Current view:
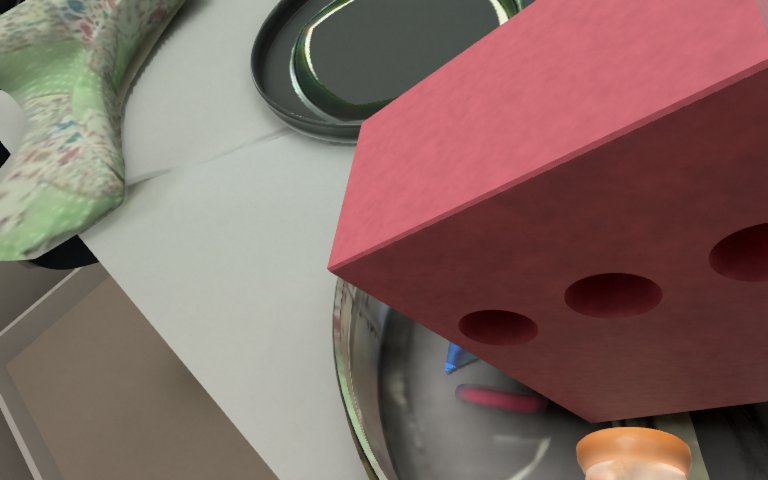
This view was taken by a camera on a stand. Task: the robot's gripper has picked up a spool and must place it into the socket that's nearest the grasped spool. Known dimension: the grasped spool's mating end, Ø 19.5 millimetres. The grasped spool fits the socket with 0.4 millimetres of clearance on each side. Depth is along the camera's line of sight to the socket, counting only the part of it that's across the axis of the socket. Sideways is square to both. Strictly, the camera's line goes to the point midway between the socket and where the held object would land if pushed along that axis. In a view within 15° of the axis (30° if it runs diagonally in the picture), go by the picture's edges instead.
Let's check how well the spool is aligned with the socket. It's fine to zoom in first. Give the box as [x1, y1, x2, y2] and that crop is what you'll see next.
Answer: [468, 180, 768, 480]
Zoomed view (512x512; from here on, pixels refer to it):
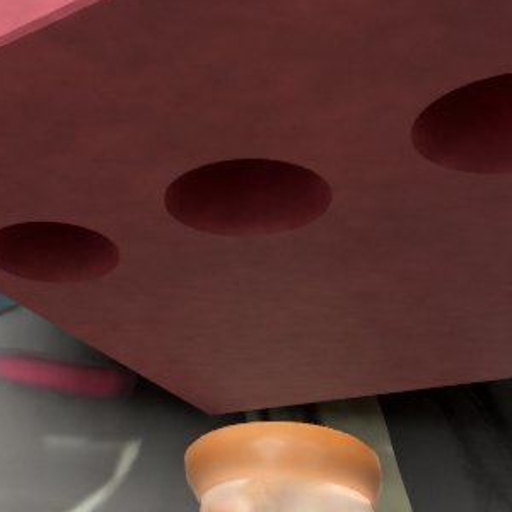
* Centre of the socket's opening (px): (245, 200)
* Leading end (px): (278, 456)
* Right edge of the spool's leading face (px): (378, 458)
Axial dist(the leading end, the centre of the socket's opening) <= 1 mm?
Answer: No
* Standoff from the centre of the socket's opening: 32.9 mm
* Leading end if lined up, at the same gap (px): (267, 459)
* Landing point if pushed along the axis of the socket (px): (255, 194)
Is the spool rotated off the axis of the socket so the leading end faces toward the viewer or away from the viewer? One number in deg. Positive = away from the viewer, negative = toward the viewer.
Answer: +6
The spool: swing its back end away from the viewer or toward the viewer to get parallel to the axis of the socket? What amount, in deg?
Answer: 6 degrees away
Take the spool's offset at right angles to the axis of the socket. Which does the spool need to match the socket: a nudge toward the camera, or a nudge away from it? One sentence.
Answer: It needs a nudge away from the camera.
